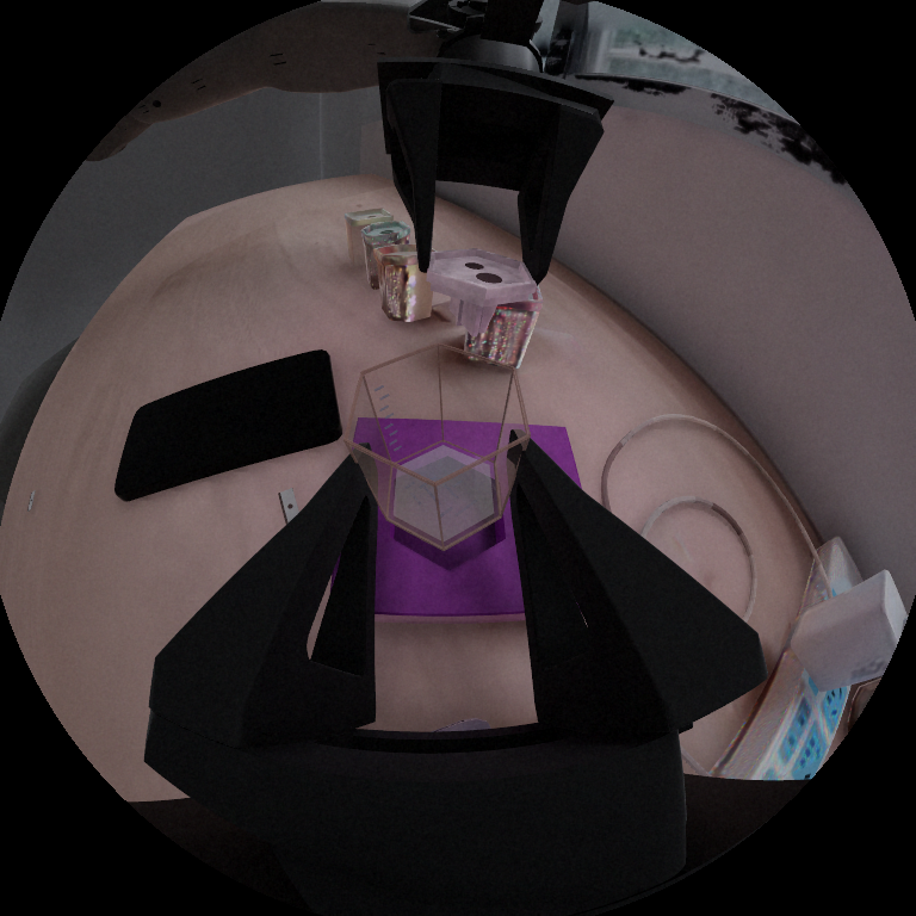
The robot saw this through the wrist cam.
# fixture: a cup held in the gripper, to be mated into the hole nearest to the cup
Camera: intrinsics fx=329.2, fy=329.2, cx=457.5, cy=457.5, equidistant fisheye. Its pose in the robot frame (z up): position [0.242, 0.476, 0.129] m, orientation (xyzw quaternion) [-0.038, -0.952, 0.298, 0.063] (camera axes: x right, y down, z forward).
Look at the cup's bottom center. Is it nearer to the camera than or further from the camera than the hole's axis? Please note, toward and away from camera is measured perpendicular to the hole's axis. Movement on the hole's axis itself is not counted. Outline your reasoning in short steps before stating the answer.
Bottom at (443, 490), hole at (448, 508)
Gap along the axis ≈ 6.4 mm
Pushed straight in, it lands at (442, 499)
Its miss has a component of 8.1 px further from the camera
Scale that way ≈ 2.48 px/mm
Offset = 8.1 / 2.48 = 3.3 mm
Answer: Further

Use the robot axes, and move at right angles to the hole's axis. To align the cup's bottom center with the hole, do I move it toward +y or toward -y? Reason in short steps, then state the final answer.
Move to the right ≈ 2.4 mm, along [-0.98, 0.22, 0.00]
Move further from the camera ≈ -3.3 mm, along [-0.22, -0.98, 0.00]
y: 2.4 × 0.22 + -3.3 × -0.98 = 3.8 mm
Answer: +y

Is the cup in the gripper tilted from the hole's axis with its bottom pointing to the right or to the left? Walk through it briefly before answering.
Bottom at (443, 490)
30 mm back along its center line: (439, 434)
If it were straight, that would be at (450, 436)
The difference has a component of 11.3 px to the left
At about 3.72 px/mm, that's 11.3 / 3.72 = 3.0 mm
Its rear end leans asin(3.0 / 30) = 6° that way, so its bottom points to the right
Answer: Right

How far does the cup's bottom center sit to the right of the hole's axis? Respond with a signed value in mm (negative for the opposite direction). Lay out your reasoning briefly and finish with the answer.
Bottom at (443, 490), hole at (448, 508)
Gap along the axis ≈ 6.4 mm
Pushed straight in, it lands at (442, 499)
Its miss has a component of 6.8 px to the left
Scale that way ≈ 2.79 px/mm
Offset = 6.8 / 2.79 = 2.4 mm
Answer: -2.4

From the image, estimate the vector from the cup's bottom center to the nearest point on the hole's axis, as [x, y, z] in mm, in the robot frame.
[-1.7, 3.7, 0.0]

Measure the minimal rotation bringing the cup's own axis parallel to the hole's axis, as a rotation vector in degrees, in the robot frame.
[-1, -6, 0]

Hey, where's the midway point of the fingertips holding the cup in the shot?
(439, 451)

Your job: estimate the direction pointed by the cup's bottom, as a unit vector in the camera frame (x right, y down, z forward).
[0.00, 0.58, 0.81]

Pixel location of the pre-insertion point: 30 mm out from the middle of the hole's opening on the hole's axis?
(455, 461)
